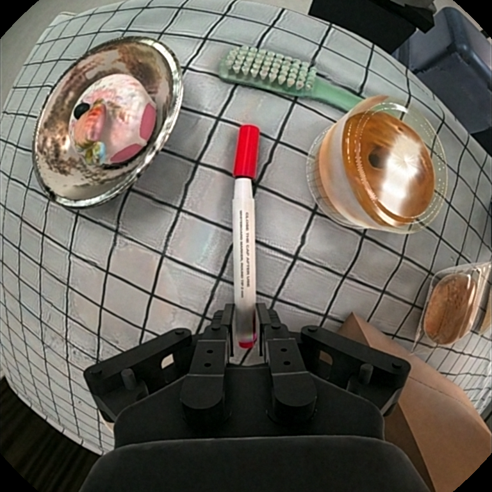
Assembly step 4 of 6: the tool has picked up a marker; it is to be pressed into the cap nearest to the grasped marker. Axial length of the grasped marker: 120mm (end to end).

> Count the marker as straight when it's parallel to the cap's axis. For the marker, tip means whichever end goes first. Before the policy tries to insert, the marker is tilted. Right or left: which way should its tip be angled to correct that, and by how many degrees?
Right, 7.1 degrees
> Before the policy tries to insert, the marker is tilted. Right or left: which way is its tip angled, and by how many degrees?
Left, 7.1 degrees
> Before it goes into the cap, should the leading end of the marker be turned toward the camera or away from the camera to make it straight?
toward
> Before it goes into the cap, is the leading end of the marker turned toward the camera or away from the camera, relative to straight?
away
